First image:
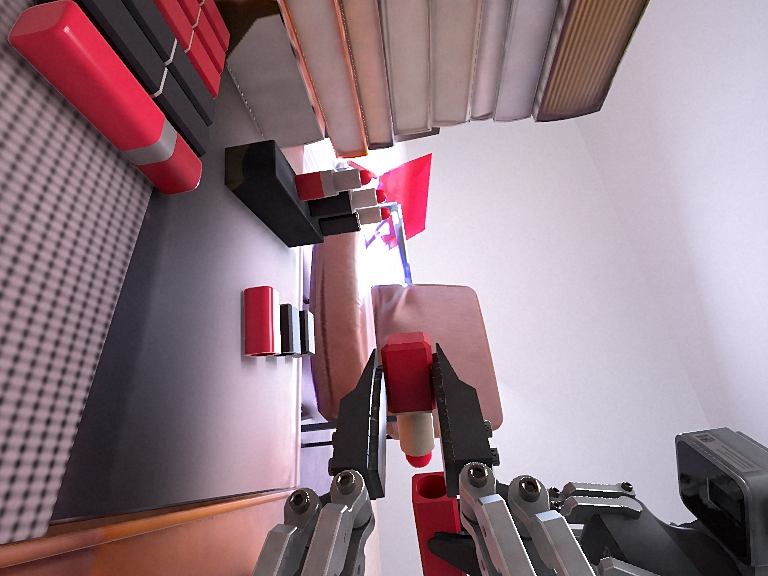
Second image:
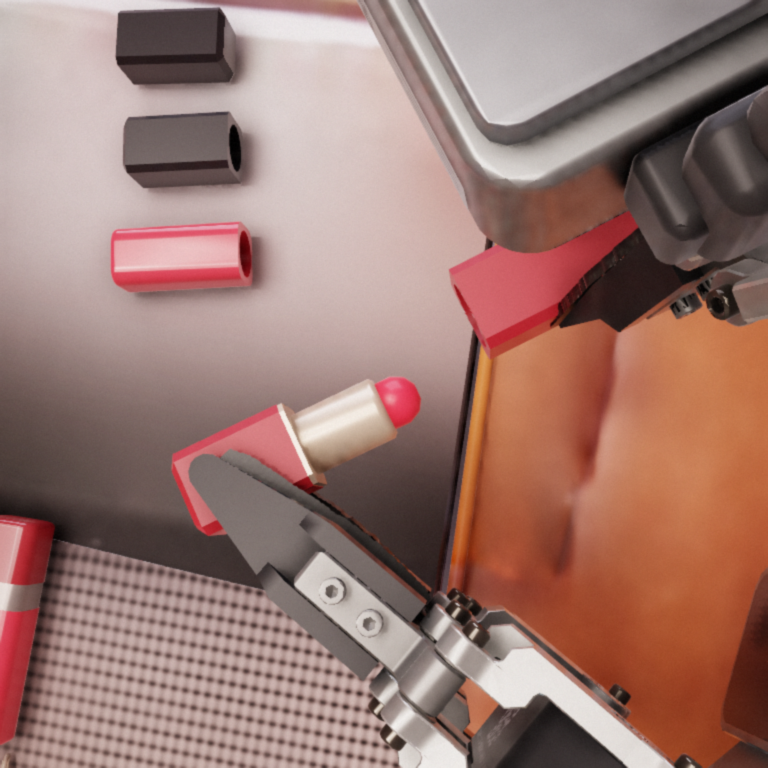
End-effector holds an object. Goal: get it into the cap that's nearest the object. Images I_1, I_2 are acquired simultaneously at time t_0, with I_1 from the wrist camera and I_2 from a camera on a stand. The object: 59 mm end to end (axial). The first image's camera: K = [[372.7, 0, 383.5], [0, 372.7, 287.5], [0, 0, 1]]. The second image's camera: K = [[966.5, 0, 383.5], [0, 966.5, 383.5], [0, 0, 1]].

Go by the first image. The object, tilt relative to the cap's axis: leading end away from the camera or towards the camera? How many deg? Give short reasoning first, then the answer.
If it were straight, the object would be seen about 55° from end-on
It's seen about 56° from end-on
Its back end leans 56 - 55 = 1° away from the camera, so its leading end points towards the camera
=> 1° towards
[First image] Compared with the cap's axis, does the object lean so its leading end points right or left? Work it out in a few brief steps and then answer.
Leading end at (419, 464)
50 mm back along its center line: (407, 358)
If it were straight, that would be at (404, 359)
The difference has a component of 3.5 px right
At about 2.33 px/mm, that's 3.5 / 2.33 = 1.5 mm
Its back end leans asin(1.5 / 50) = 2° that way, so its leading end points left
=> Left
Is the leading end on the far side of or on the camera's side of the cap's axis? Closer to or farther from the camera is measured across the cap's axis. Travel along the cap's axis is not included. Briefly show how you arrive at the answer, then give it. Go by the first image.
The first image: leading end at (419, 464), cap at (433, 486)
The second image: leading end at (417, 391), cap at (469, 315)
Let g be the gap along the axis, d the offset away from the first image's camera, and s the offset to the right in the first image
s ≈ -4.6 mm
In the first image it looks 9.1 mm out along the axis: 0.79 g + 0.61 d + 0.01 s = 9.1
In the second image it looks 10.3 mm across the axis (down is positive): -0.97 d - 0.23 s = 10.3
Solving: g = 18.9 mm, d = -9.5 mm
=> Camera's side
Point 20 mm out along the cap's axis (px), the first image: (427, 448)
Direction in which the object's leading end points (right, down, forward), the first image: [0.12, 0.98, 0.14]
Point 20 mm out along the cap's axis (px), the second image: (393, 354)
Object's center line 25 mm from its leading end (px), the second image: (322, 436)
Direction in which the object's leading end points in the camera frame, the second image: [0.90, -0.43, -0.01]
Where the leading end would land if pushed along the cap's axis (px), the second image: (488, 355)
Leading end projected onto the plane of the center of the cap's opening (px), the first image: (425, 501)
